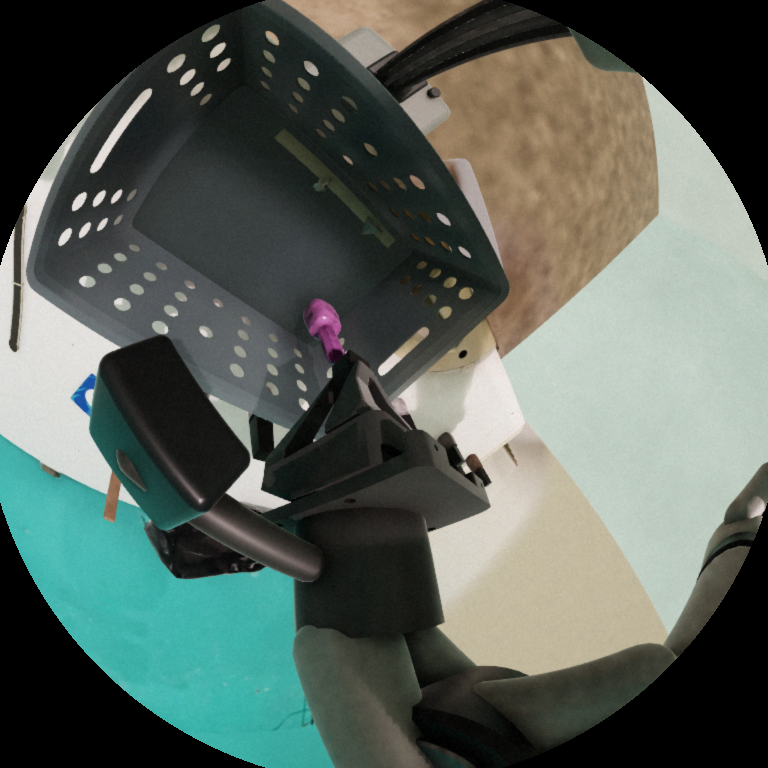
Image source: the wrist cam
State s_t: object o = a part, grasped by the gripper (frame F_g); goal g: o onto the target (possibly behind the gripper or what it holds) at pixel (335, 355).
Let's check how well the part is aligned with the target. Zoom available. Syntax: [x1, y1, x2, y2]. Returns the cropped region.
[300, 300, 400, 400]
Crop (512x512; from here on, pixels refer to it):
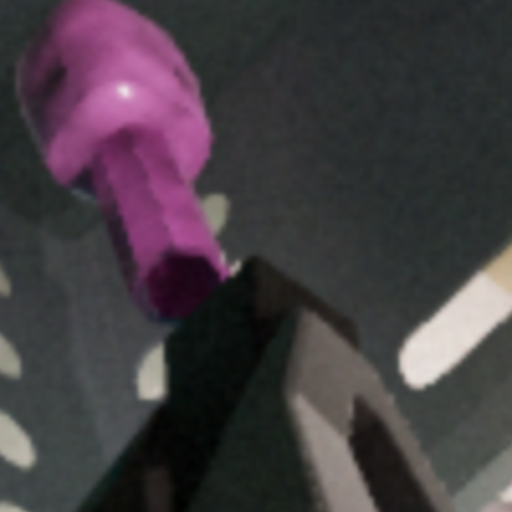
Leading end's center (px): (261, 336)
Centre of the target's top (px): (181, 285)
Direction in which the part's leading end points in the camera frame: [-0.11, -0.66, 0.75]
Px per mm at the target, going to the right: 6.8
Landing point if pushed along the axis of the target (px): (225, 255)
